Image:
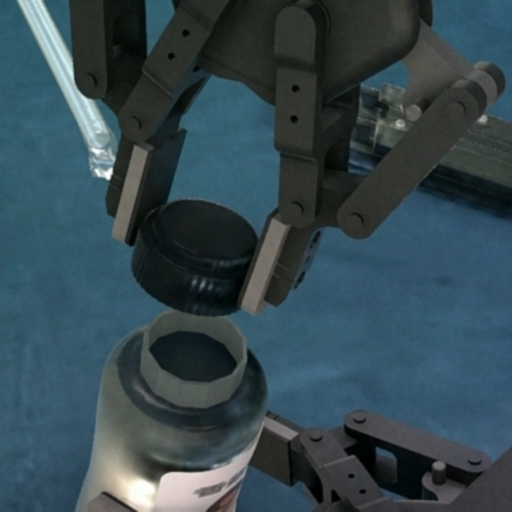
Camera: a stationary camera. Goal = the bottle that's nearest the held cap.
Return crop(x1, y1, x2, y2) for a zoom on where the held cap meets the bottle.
crop(80, 200, 340, 460)
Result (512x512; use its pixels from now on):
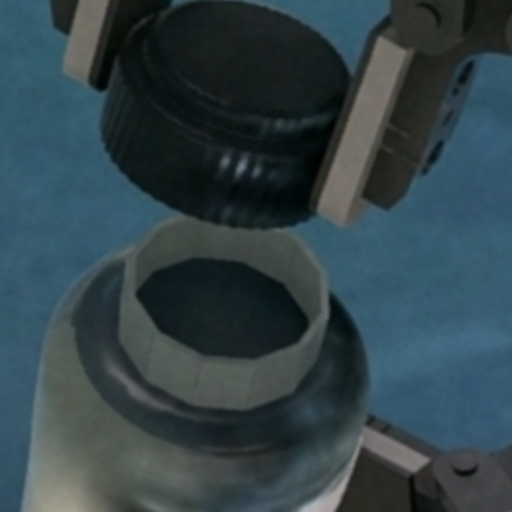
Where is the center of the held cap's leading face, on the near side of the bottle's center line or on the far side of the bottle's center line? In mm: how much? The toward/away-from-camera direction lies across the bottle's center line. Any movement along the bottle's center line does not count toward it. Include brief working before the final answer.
Bottom at (220, 151), bottle at (227, 284)
Gap along the axis ≈ 27.4 mm
Pushed straight on, it lands at (197, 259)
Its miss has a component of 17.8 px to the far side
Scale that way ≈ 4.38 px/mm
Offset = 17.8 / 4.38 = 4.1 mm
Final answer: Far side, 4.1 mm
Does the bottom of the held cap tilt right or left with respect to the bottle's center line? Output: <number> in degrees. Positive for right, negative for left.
-4
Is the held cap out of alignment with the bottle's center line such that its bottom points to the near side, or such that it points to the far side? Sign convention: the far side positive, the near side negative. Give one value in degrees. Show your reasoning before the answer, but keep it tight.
If it were straight, the held cap would be seen about 44° from end-on
It's seen about 55° from end-on
Its top leans 55 - 44 = 11° to the far side, so its bottom points to the near side
Final answer: -11
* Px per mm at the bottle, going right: 5.8
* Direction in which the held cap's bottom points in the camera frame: [-0.27, 0.79, 0.55]
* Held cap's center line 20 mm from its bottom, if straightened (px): (238, 66)
